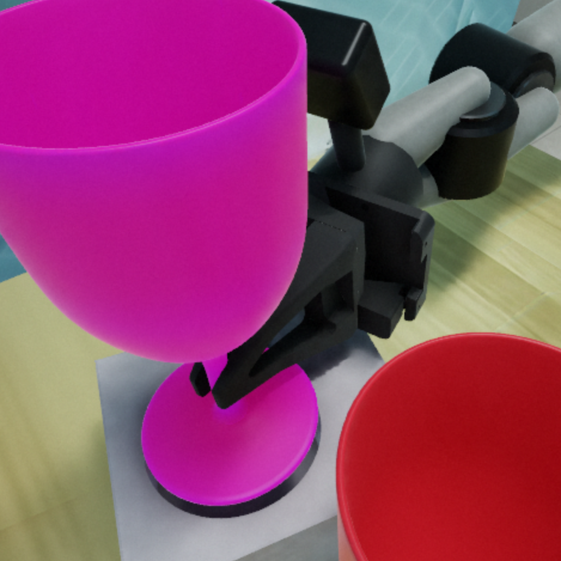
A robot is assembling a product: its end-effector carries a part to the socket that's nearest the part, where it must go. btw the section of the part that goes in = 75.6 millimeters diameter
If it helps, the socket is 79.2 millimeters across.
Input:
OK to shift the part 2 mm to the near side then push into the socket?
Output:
No. That move goes the wrong way. Tilt the part's back end 3° right and 3° to the far side, pivoting on its bottom. Move the part 2 mm to the far side. Then slide it straight in.
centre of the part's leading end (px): (232, 417)
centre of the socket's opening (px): (234, 429)
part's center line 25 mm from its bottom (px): (223, 387)
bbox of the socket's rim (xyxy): [143, 360, 320, 518]
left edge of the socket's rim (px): (142, 453)

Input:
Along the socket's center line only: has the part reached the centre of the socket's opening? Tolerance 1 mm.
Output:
no
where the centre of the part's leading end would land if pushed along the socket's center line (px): (234, 432)
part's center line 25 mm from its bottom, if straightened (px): (226, 384)
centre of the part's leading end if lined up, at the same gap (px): (231, 414)
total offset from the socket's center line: 2 mm
